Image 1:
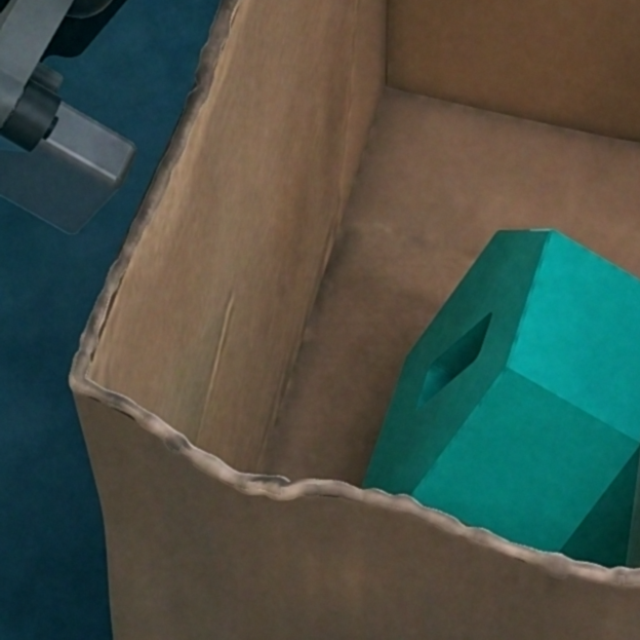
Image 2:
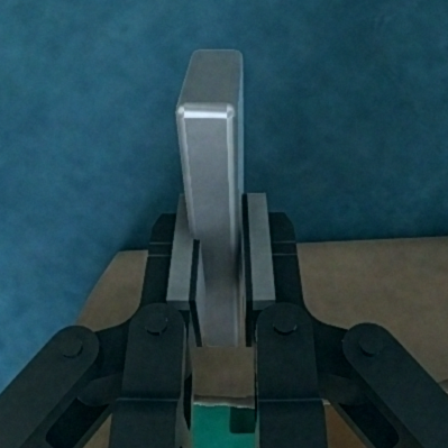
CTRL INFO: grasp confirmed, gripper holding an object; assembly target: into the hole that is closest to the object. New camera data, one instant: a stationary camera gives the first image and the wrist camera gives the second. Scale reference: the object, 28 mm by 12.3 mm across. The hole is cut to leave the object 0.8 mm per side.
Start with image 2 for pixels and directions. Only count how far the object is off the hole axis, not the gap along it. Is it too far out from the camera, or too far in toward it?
Too far out from the camera, 2 mm.
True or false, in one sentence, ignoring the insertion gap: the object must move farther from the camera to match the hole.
False, it must not move farther from the camera.
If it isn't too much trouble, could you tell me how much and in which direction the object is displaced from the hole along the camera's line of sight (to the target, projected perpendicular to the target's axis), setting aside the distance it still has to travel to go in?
2 mm away from the camera
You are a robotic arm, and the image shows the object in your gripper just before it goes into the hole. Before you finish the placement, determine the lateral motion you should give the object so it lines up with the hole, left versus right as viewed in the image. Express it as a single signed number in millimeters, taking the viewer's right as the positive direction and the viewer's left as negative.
+5 mm
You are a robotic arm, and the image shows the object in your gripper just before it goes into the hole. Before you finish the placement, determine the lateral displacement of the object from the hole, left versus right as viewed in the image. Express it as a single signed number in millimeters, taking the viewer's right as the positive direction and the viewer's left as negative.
-5 mm
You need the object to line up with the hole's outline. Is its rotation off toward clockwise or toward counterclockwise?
It's off toward clockwise.
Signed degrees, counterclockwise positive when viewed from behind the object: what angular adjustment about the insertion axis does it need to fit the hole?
+3
